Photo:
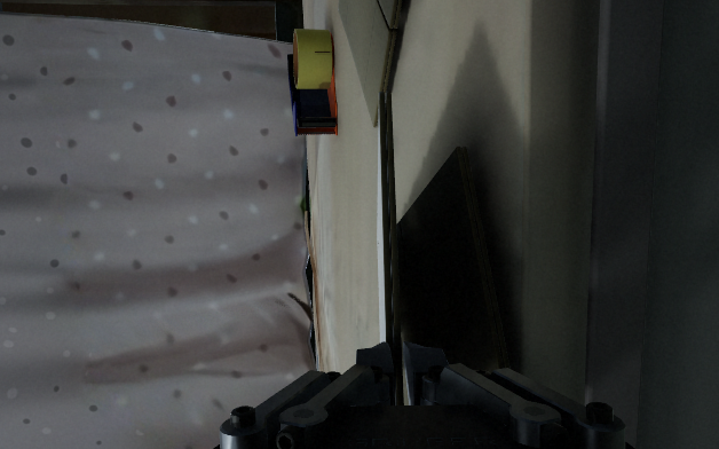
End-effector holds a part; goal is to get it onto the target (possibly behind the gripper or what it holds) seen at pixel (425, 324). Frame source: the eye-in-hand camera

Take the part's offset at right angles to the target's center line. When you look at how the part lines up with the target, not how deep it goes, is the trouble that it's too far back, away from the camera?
No
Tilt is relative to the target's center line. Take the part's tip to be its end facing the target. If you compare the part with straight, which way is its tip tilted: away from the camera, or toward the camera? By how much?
Toward the camera, 12 degrees
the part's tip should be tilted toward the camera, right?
no
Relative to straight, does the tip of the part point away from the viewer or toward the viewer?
toward
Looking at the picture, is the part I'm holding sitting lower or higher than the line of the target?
higher
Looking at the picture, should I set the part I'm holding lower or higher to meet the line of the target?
lower
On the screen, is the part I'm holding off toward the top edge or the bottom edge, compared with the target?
top
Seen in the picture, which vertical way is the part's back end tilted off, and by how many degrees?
Up, 5°
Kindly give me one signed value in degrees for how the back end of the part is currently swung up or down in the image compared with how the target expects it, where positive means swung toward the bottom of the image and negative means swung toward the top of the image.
-5°
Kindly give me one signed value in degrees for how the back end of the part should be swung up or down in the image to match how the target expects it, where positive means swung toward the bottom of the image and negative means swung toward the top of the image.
+5°
